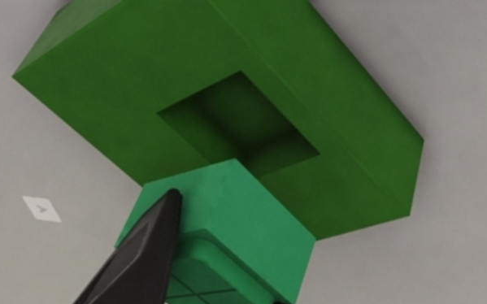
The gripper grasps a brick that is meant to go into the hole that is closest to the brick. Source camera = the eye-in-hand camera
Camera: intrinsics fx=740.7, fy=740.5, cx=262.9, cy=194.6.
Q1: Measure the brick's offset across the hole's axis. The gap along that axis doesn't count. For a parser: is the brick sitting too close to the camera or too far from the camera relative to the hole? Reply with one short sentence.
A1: It is too close to the camera.

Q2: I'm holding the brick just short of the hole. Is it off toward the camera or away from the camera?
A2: It's off toward the camera.

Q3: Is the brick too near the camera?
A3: Yes

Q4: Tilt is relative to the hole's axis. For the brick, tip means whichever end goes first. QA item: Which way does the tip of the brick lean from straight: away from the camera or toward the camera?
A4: The tip leans 4° toward the camera.

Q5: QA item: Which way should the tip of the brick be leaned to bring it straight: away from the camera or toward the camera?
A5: The tip should be leaned 4° away from the camera.

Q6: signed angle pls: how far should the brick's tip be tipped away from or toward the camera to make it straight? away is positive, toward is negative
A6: +4°

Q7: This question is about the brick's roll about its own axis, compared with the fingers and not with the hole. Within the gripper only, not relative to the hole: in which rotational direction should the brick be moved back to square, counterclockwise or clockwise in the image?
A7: Counterclockwise

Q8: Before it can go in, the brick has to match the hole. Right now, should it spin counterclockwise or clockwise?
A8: counterclockwise

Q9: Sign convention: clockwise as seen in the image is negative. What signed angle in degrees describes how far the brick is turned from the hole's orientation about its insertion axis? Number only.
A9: -3

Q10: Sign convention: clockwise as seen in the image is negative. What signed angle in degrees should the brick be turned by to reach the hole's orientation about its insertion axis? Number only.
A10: 3

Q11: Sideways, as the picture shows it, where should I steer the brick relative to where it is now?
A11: Further left

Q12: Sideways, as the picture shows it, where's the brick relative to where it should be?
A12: Too far right
